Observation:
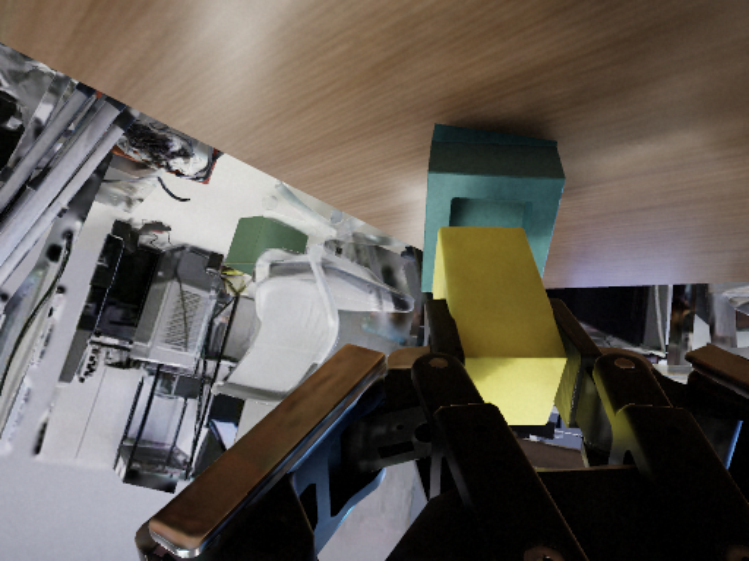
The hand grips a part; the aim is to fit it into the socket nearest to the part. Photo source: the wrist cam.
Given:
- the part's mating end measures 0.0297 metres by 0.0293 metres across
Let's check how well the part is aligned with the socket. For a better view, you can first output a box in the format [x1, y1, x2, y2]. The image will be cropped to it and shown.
[270, 140, 610, 480]
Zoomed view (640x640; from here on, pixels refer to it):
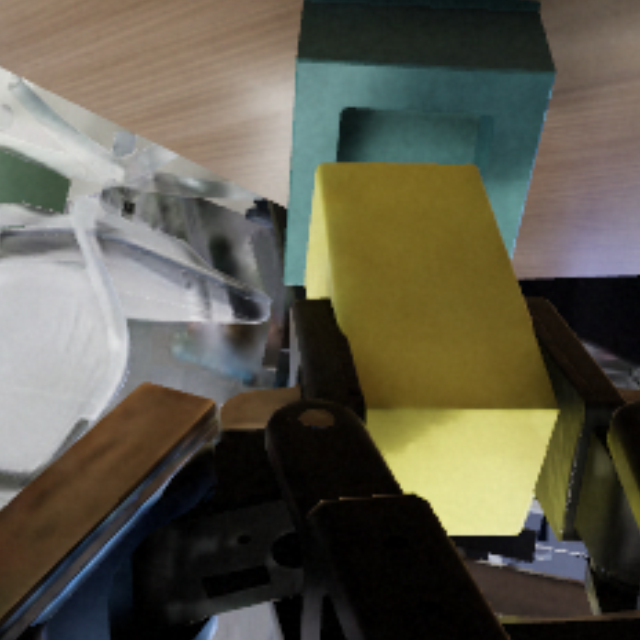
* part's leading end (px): x=387, y=226
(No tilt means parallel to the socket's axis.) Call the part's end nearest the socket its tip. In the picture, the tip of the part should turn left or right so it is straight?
right
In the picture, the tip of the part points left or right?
left
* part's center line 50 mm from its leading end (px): x=433, y=429
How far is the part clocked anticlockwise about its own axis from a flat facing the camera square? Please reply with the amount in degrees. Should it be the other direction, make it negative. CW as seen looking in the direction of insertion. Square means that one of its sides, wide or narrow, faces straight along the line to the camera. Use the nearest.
-17
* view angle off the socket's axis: 34°
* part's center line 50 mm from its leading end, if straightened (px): x=390, y=423
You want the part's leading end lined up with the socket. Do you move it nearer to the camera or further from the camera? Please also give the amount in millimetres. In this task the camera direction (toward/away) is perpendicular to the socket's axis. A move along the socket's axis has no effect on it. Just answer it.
further, 6 mm
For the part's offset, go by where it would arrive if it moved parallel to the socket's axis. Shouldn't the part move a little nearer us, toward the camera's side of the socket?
No
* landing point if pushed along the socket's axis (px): x=385, y=153
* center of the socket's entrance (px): x=408, y=175
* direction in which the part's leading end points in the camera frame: [0.00, -0.65, 0.76]
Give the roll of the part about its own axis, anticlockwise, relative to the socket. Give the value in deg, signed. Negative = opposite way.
-1
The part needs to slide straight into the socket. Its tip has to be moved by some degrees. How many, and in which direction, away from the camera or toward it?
2 degrees, away from the camera.
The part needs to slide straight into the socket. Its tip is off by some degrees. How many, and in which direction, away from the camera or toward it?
2 degrees, toward the camera.
